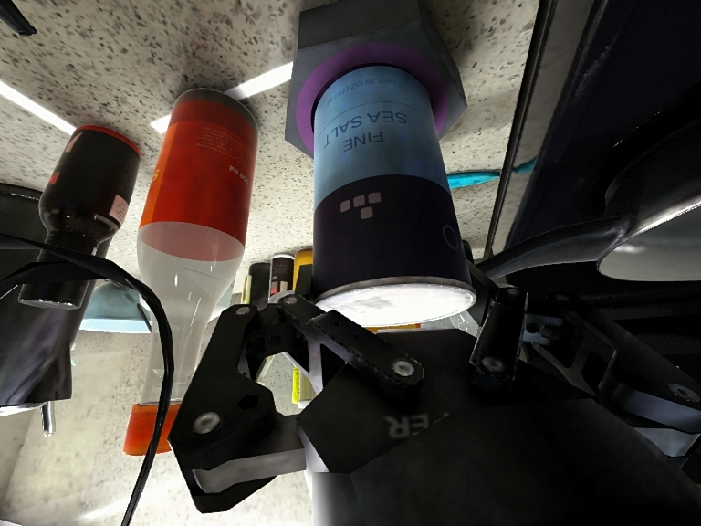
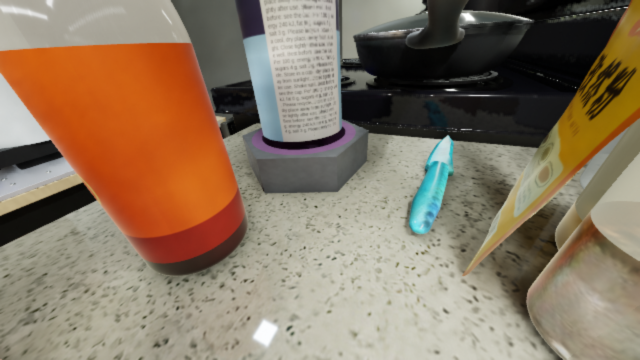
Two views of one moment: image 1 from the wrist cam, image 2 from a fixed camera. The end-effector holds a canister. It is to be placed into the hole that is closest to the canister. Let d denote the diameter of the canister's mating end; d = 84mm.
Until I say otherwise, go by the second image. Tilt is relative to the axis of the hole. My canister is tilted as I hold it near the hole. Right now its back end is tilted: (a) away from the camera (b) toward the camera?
a
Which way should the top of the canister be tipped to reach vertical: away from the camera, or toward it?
toward
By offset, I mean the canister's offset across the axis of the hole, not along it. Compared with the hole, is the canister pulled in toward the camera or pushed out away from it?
Pushed out
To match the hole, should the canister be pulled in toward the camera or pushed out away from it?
Pulled in
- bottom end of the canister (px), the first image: (372, 126)
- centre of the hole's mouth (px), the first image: (370, 124)
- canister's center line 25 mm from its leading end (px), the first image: (375, 152)
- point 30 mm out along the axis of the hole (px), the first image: (372, 156)
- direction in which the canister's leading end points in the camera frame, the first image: [-0.05, -0.92, 0.40]
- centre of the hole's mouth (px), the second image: (303, 132)
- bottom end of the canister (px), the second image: (302, 128)
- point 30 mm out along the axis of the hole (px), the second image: (300, 103)
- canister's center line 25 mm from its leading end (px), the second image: (300, 104)
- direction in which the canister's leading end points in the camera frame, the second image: [0.07, 0.87, 0.49]
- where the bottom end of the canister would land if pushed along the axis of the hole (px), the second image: (303, 132)
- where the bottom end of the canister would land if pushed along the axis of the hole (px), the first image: (371, 122)
